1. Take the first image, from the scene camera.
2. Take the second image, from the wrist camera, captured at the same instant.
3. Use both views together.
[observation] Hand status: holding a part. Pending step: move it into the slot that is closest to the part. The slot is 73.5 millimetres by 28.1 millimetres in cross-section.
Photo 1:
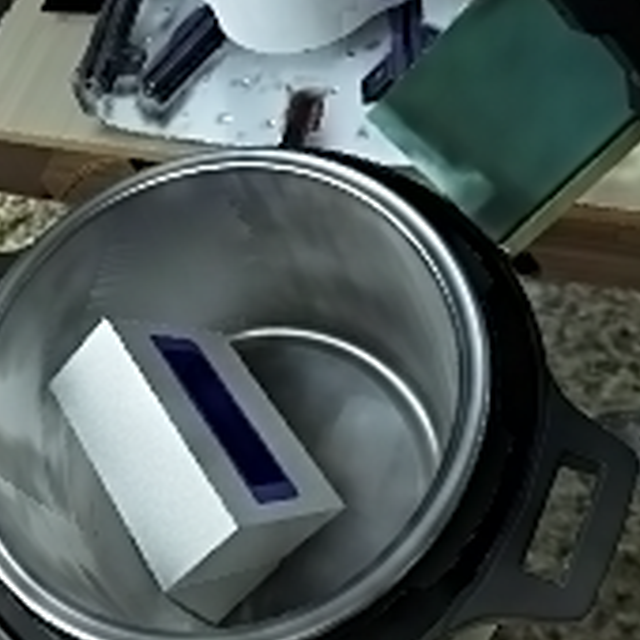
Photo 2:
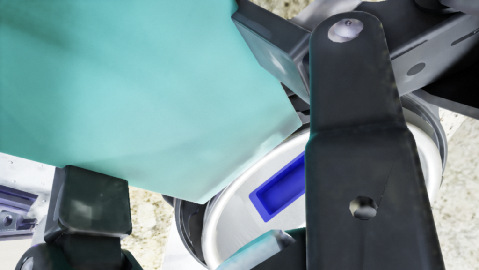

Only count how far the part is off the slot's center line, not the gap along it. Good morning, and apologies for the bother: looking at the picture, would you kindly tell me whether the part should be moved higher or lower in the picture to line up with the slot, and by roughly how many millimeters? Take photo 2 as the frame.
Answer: Higher, by 3 mm
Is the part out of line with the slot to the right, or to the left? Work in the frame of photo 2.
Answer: left
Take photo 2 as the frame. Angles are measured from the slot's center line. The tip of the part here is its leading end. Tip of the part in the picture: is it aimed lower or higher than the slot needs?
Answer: lower
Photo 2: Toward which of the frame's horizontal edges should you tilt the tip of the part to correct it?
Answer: Toward the top edge
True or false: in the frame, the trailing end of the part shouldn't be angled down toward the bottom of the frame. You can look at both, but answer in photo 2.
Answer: False
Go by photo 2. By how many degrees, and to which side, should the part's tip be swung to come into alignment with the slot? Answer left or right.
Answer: 3 degrees, left
